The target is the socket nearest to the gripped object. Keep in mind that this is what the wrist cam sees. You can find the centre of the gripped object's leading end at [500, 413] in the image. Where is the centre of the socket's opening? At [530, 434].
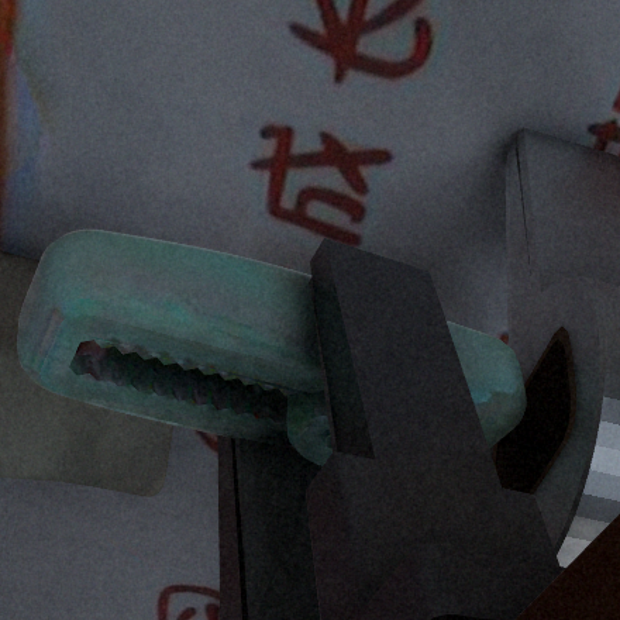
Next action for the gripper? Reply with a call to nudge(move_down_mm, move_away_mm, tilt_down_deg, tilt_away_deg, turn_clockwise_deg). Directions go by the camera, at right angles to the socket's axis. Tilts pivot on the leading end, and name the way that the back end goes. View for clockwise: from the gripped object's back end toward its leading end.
nudge(2.1, 0.3, 0, 13, -7)
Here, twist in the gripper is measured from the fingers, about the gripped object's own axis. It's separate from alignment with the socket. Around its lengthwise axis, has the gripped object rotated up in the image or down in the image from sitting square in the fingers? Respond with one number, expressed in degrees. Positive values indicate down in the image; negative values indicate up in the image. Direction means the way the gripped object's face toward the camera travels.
+11
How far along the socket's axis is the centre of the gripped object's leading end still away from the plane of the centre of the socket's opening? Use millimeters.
5.5 mm
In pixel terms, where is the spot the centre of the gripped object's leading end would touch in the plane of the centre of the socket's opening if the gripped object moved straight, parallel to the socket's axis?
[533, 421]
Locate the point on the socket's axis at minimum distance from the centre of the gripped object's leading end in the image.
[496, 427]
